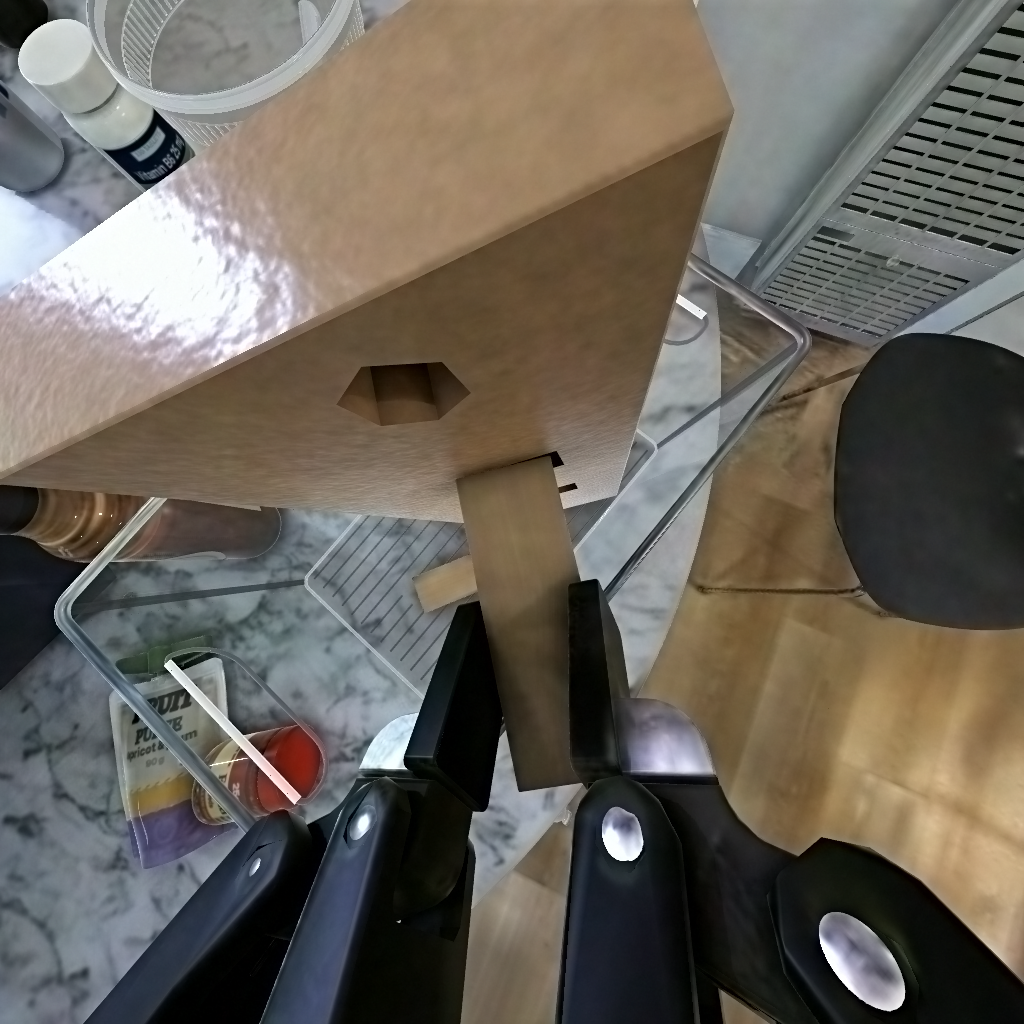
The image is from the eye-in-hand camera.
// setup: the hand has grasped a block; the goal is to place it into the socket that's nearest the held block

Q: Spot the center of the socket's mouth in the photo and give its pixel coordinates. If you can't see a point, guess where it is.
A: (513, 472)

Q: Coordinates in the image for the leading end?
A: (505, 473)

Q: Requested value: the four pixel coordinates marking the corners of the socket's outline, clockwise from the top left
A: (457, 480), (556, 450), (564, 464), (480, 488)

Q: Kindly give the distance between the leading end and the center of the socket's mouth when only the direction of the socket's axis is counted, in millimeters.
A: 0.9

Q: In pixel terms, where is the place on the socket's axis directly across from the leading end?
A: (514, 475)

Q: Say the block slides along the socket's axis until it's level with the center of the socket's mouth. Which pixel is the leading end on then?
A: (505, 470)

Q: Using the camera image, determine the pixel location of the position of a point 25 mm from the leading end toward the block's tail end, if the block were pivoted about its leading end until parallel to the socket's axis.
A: (526, 562)

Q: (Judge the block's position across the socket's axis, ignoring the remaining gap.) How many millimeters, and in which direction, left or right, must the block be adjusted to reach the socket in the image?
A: 2.3 mm, right

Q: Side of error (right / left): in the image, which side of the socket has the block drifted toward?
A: Left

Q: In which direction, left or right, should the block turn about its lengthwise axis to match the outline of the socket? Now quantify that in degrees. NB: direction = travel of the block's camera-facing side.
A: 8° left

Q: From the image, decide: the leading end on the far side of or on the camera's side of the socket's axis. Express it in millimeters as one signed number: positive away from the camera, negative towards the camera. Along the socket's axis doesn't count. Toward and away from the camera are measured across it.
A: -4.3

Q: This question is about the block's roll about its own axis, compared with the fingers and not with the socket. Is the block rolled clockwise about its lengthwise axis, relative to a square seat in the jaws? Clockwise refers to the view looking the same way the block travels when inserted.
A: yes

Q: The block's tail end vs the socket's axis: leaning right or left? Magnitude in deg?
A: 0°

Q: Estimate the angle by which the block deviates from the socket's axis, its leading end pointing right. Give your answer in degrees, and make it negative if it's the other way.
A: 0
